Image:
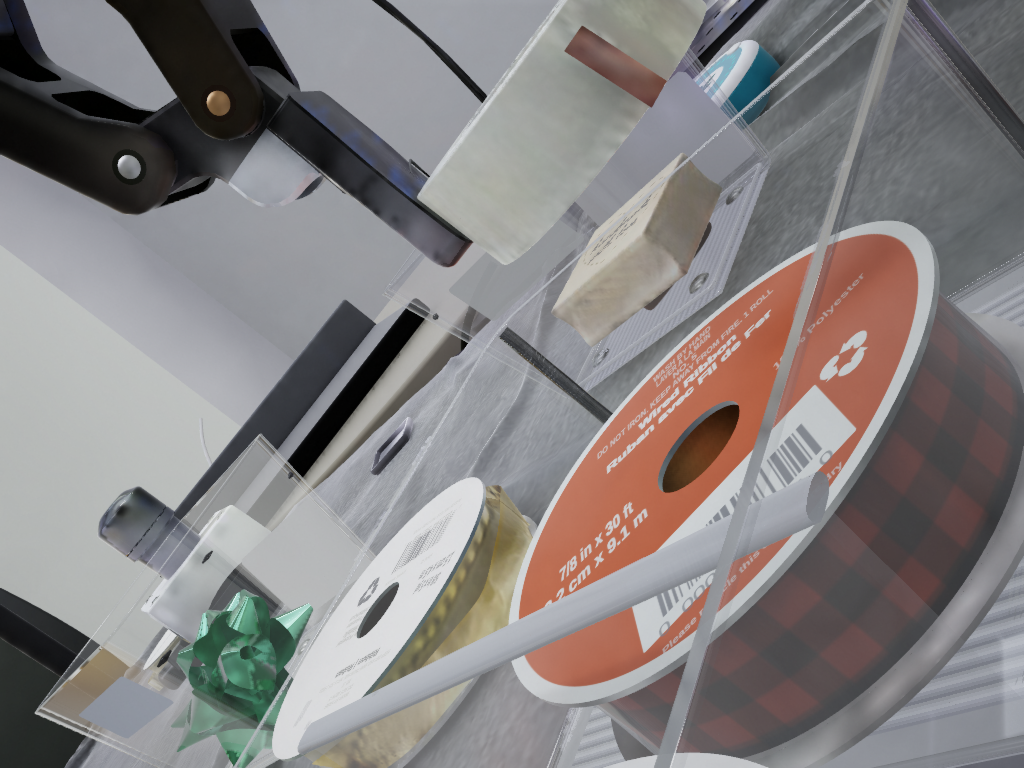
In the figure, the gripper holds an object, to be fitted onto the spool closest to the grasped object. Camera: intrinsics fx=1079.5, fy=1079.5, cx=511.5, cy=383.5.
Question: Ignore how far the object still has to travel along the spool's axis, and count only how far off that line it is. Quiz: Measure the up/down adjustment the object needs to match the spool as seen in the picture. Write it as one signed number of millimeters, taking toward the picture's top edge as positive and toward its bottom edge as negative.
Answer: -28.7 mm

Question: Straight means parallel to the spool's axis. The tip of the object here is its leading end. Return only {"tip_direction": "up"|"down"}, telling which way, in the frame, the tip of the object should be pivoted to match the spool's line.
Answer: {"tip_direction": "down"}

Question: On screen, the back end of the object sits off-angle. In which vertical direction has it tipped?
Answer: Down

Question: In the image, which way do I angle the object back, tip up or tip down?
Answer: Tip down
